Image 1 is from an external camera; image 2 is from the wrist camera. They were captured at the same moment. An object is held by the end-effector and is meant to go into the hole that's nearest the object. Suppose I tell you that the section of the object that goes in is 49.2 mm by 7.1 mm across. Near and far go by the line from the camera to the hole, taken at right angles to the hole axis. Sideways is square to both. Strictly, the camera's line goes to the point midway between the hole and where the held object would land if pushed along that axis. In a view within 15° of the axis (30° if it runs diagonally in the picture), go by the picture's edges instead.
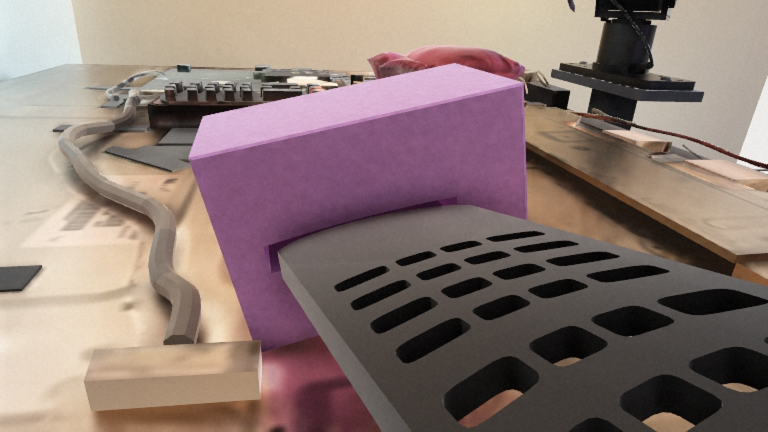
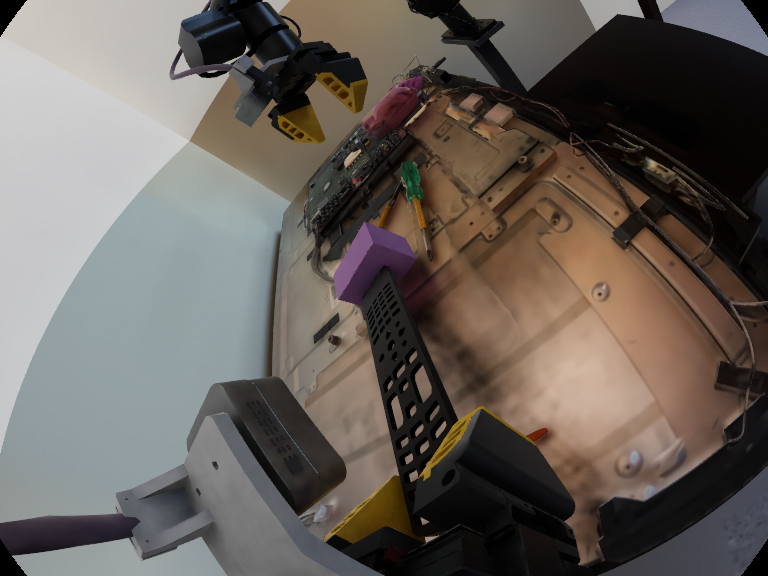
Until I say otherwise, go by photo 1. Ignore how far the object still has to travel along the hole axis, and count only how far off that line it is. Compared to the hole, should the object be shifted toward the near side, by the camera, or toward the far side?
Toward the far side, 1 mm.
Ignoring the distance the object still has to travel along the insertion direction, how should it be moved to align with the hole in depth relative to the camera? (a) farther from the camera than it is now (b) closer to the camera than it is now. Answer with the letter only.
a
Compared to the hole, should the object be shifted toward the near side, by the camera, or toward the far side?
Toward the far side, 1 mm.
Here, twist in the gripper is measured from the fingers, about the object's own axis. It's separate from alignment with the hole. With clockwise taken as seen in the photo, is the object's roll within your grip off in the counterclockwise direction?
Yes
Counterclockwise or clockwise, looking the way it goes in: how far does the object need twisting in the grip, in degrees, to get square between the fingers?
clockwise, 4 degrees
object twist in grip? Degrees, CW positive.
-4°
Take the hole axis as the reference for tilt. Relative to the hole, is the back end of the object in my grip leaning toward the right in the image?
Yes
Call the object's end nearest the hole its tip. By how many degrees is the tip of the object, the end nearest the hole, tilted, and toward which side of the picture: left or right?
12° to the left
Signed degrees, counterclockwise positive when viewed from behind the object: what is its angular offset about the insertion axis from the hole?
-5
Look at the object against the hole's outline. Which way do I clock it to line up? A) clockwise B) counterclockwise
B
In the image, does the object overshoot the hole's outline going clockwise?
Yes.
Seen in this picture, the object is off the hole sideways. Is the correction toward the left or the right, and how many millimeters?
Toward the left, 1 mm
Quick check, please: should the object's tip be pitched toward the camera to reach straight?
Yes
